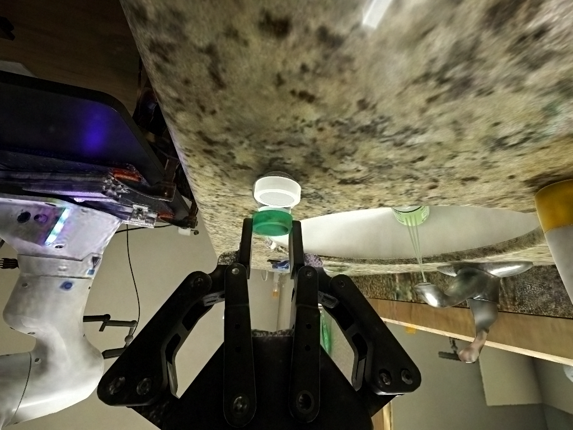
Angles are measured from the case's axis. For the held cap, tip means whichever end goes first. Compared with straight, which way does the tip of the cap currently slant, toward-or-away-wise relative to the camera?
Away from the camera
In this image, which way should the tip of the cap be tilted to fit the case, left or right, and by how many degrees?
Right, 4.2 degrees
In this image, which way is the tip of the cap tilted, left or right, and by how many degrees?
Left, 4.2 degrees
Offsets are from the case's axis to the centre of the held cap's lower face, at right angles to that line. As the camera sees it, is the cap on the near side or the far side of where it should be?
the near side
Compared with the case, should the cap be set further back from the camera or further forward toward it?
Further back
